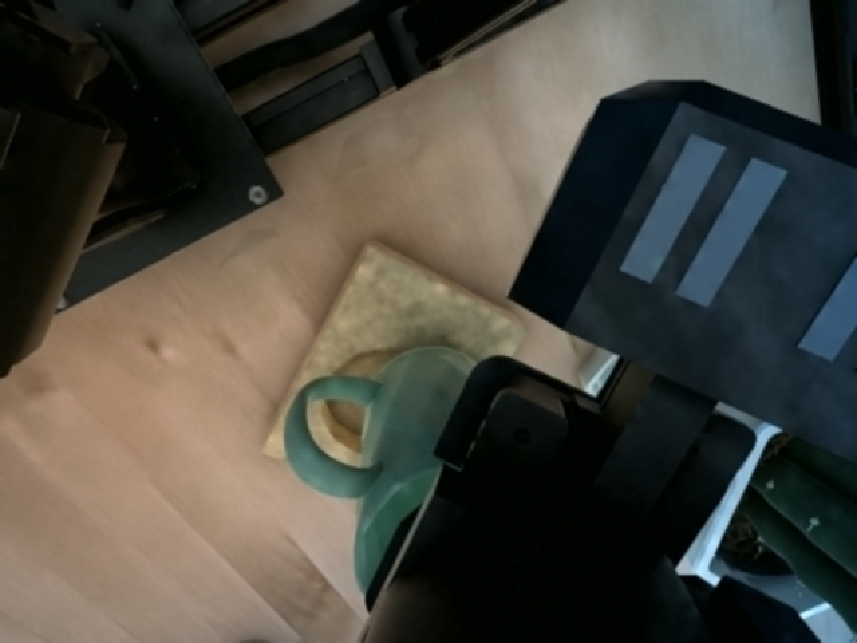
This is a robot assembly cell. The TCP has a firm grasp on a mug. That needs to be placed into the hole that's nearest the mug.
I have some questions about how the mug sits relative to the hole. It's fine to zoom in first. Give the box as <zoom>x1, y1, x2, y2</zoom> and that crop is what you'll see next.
<zoom>330, 250, 700, 620</zoom>
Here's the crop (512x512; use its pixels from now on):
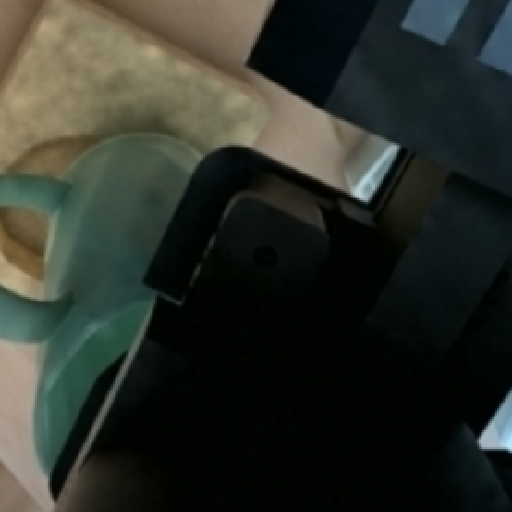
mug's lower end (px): (136, 208)
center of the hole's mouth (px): (76, 213)
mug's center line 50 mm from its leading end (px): (160, 287)
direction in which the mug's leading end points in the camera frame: [-0.16, -0.36, 0.92]
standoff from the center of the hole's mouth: 9.7 mm
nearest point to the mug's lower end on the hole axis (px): (78, 226)
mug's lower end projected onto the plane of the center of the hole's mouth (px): (132, 196)
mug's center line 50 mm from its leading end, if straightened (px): (158, 286)
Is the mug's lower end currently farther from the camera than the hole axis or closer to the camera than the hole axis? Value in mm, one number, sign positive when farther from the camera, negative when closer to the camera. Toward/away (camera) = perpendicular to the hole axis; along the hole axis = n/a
-2.6
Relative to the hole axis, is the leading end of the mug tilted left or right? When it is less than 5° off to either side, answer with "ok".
ok
